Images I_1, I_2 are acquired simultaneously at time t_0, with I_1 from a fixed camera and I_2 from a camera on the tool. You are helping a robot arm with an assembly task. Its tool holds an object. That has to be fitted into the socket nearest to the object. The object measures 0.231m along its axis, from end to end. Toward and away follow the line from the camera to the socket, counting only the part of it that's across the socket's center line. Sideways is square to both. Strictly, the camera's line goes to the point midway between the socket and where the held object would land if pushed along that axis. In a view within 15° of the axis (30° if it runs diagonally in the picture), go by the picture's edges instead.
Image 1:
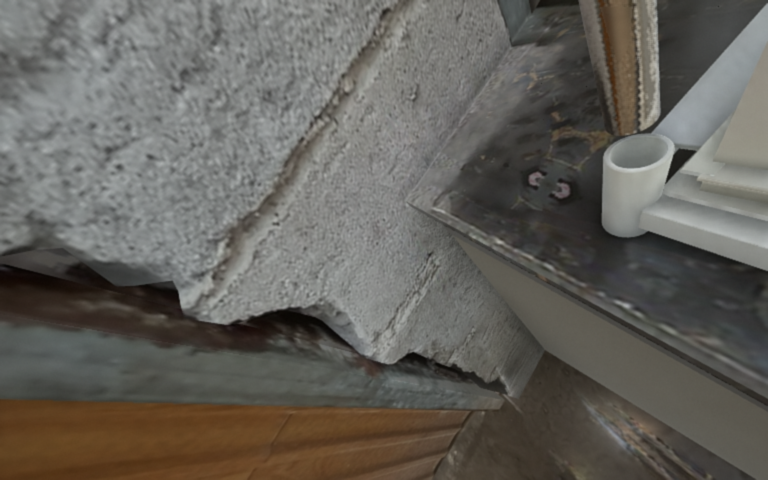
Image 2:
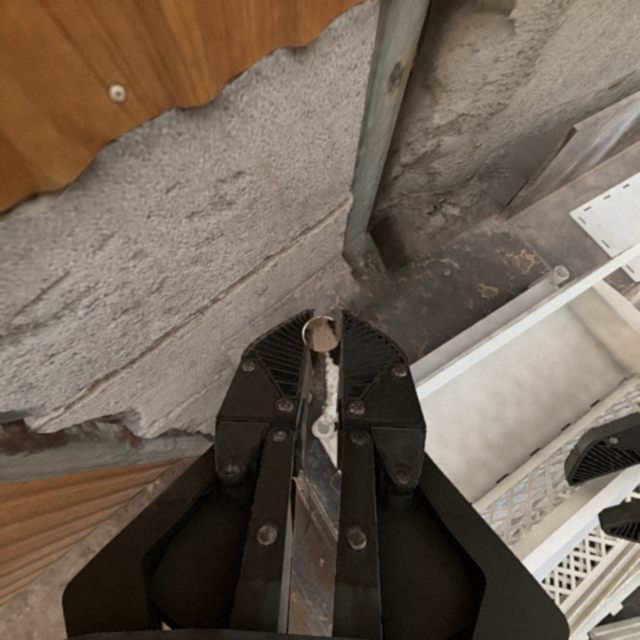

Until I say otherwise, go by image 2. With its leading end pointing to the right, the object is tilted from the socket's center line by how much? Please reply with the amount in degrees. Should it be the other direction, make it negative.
7
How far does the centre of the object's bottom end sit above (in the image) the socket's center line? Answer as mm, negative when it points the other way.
8.5
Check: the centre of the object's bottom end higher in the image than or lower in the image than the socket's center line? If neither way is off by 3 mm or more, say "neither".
Higher
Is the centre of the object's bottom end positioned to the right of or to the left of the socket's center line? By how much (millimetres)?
Right, 2.2 mm
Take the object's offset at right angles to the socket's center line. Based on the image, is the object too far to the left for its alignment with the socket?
No
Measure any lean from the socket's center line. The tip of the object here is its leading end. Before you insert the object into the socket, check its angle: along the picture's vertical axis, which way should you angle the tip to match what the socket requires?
Up
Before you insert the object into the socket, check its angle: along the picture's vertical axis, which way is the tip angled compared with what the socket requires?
Down
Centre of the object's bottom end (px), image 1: [631, 119]
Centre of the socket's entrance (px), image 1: [636, 151]
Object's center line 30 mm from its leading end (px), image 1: [622, 50]
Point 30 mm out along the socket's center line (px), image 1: [646, 85]
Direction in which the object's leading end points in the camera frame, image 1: [0.66, 0.48, 0.58]
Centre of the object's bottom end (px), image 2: [327, 417]
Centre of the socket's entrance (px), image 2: [324, 426]
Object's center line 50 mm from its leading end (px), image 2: [327, 409]
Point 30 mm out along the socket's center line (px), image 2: [327, 424]
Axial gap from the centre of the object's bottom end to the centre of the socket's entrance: 9.2 mm
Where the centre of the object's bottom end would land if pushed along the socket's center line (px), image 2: [326, 418]
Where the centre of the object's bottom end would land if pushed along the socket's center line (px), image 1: [629, 137]
